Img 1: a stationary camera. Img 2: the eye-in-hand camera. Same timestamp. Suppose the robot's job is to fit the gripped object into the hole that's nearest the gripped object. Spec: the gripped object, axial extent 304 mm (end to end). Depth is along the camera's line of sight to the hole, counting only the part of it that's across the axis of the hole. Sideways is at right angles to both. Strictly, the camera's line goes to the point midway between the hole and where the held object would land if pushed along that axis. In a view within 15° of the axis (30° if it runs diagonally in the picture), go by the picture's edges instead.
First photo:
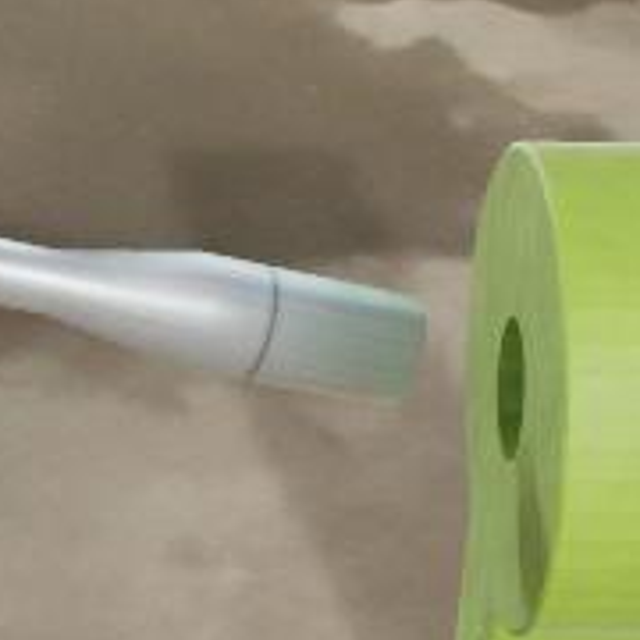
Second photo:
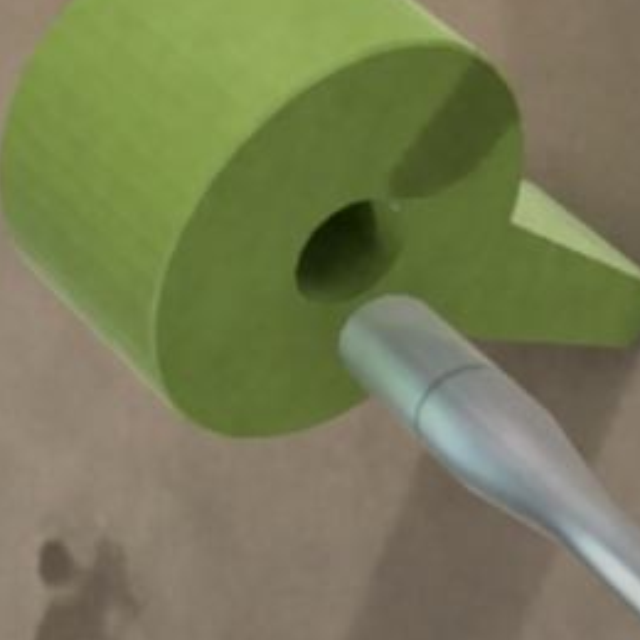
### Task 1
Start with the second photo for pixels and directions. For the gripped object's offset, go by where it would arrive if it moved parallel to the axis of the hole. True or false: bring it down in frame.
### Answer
False
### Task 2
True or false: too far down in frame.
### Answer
True
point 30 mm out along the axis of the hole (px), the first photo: [280, 388]
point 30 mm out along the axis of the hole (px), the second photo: [497, 379]
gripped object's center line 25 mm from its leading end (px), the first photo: [223, 320]
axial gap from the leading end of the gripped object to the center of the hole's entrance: 13.6 mm
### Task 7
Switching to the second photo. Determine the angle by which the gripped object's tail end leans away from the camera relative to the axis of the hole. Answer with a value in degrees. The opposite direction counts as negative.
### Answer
-16.2
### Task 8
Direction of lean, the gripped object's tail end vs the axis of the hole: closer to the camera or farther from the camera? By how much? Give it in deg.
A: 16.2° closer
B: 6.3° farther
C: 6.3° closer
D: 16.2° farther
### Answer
A
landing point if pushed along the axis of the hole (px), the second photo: [324, 282]
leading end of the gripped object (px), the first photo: [403, 351]
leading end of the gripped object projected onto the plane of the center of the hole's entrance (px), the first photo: [506, 352]
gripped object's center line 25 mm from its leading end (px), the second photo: [487, 428]
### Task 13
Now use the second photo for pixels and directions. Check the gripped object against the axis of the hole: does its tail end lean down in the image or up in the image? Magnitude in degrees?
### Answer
0.1° up
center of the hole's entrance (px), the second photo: [352, 252]
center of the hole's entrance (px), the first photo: [510, 388]
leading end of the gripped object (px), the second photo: [388, 339]
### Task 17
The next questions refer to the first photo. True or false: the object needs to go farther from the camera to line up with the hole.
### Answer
False
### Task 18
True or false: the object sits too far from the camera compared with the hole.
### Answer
True
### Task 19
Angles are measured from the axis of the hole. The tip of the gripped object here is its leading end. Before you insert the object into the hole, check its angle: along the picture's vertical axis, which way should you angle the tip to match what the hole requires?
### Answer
Up
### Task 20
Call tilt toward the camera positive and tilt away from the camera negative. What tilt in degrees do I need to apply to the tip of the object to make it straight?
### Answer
+13.8°
